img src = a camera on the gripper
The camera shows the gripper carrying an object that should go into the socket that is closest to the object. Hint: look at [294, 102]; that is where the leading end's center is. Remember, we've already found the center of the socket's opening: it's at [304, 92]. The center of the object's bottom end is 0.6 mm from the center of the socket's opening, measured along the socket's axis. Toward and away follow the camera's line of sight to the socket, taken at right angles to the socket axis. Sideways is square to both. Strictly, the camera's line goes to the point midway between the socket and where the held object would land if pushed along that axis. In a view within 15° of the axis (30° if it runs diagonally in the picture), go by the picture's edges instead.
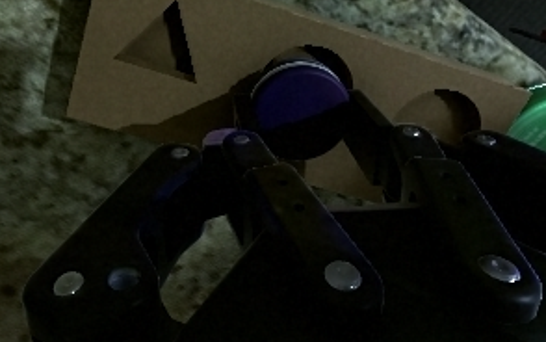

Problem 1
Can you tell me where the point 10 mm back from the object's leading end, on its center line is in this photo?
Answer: [299, 113]

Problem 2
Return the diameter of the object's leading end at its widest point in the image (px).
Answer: 97

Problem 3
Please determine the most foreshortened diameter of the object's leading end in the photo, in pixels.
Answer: 86

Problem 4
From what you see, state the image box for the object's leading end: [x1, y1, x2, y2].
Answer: [246, 57, 342, 144]

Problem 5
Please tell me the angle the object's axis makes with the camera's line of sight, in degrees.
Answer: 26

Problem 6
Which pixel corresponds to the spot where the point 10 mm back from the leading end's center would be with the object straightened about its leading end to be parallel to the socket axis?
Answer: [299, 113]

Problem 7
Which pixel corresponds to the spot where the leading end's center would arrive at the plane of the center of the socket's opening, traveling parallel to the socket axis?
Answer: [294, 102]

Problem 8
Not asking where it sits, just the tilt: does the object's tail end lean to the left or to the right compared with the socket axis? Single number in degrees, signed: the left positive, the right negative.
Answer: 0
